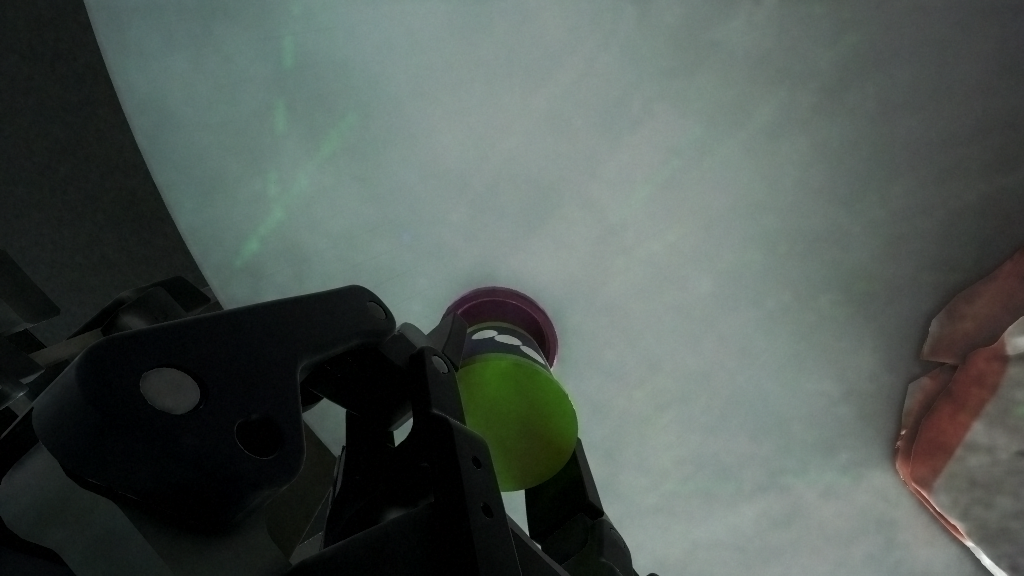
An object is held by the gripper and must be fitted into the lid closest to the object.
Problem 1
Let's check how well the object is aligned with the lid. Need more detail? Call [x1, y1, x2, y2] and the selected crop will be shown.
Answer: [320, 230, 570, 480]
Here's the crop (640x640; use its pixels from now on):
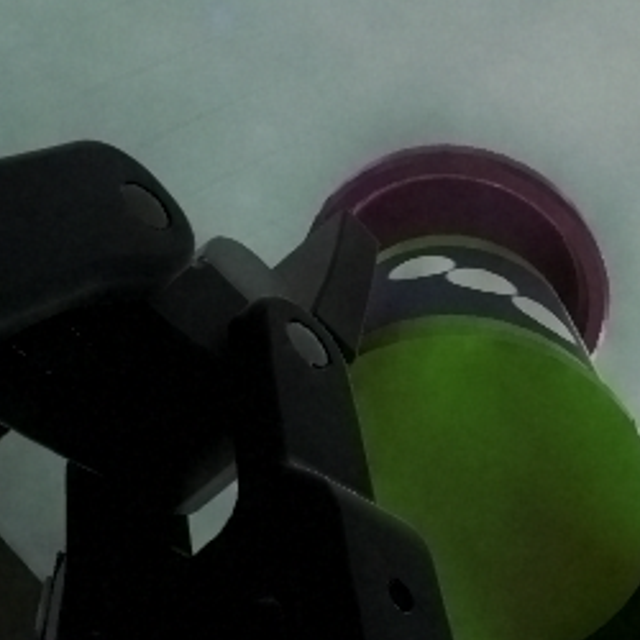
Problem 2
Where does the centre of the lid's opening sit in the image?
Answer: [453, 298]
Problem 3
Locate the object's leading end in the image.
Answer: [452, 338]
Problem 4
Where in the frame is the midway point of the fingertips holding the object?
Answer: [454, 414]
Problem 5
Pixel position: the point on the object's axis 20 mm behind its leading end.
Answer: [450, 399]
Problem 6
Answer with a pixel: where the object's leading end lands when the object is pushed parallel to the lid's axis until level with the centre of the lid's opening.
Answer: [454, 324]
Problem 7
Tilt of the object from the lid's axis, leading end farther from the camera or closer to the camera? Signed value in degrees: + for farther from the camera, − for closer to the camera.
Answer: 1
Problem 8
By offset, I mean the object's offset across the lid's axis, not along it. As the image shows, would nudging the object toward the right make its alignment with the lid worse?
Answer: Yes
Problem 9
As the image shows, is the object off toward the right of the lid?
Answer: Yes
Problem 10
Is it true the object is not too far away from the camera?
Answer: No
